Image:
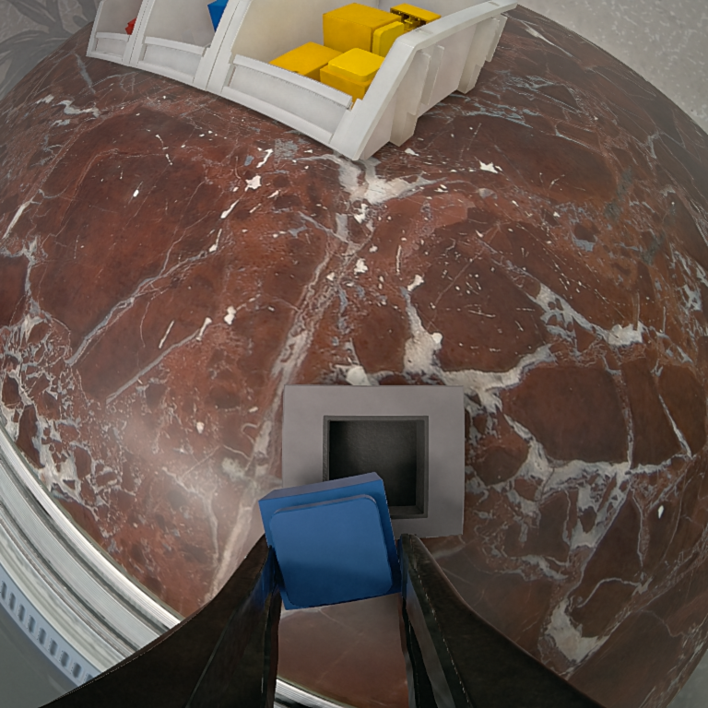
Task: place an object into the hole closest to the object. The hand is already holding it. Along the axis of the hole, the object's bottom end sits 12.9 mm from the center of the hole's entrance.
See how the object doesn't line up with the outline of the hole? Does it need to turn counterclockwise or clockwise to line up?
clockwise
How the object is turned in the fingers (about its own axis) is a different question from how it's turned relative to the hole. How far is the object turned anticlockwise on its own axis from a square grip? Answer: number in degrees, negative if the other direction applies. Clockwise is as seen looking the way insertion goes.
12
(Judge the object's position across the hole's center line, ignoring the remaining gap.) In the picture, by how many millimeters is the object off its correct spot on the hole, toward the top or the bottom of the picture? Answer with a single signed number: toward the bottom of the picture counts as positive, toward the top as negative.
+18.3 mm
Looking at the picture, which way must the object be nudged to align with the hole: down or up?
Up
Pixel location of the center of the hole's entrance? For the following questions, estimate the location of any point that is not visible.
(376, 468)
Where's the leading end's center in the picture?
(334, 531)
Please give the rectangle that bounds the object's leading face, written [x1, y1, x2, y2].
[272, 471, 394, 583]
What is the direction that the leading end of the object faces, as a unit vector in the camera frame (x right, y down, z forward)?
[-0.03, 0.24, 0.97]
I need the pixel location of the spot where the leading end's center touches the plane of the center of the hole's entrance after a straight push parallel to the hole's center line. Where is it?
(335, 520)
